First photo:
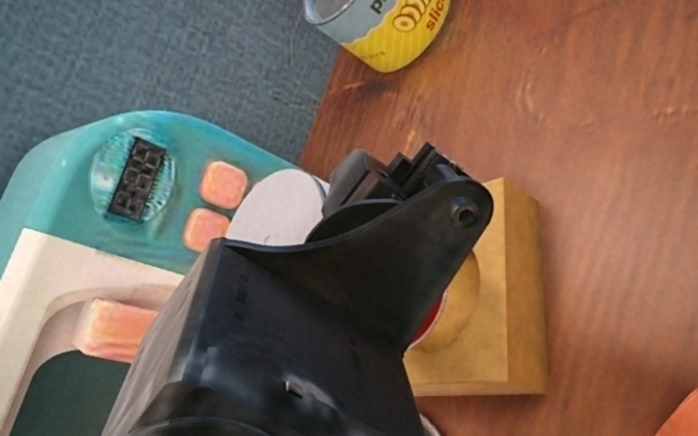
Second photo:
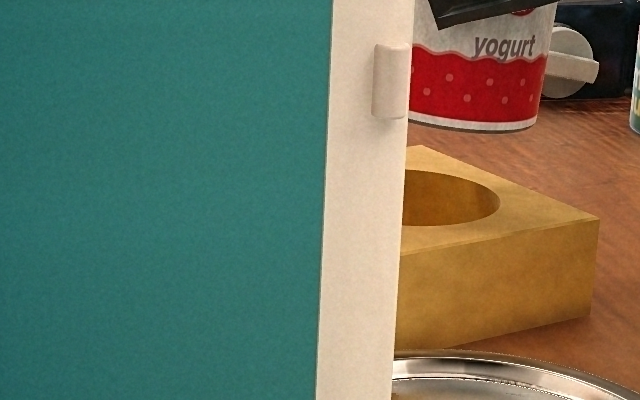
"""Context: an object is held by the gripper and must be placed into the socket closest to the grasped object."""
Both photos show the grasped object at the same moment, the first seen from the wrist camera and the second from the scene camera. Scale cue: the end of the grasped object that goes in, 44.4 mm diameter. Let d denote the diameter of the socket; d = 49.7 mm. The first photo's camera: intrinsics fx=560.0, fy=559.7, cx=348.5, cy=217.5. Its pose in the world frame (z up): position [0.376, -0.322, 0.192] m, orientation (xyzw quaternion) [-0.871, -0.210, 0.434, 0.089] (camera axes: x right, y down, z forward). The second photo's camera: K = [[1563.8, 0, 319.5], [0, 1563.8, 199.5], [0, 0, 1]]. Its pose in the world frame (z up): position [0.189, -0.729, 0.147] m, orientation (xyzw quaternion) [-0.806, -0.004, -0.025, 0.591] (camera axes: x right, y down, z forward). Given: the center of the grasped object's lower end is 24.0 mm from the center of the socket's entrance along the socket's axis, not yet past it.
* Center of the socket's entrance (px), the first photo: [426, 289]
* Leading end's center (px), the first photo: [396, 290]
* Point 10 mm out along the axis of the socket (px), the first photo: [410, 282]
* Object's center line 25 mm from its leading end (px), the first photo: [349, 272]
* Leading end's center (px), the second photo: [449, 110]
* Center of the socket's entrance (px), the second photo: [405, 195]
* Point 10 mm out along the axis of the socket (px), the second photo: [407, 159]
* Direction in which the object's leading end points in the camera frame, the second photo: [-0.13, 0.95, 0.29]
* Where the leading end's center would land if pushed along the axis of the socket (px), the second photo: [442, 200]
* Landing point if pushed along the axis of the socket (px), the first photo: [439, 306]

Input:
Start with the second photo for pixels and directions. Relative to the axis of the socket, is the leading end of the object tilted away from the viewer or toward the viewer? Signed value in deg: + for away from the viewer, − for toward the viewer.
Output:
-1

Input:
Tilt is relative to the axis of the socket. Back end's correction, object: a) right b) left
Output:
b

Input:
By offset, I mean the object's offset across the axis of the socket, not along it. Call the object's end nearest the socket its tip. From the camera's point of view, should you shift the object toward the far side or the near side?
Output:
The far side

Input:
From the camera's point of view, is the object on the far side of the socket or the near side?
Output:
The near side
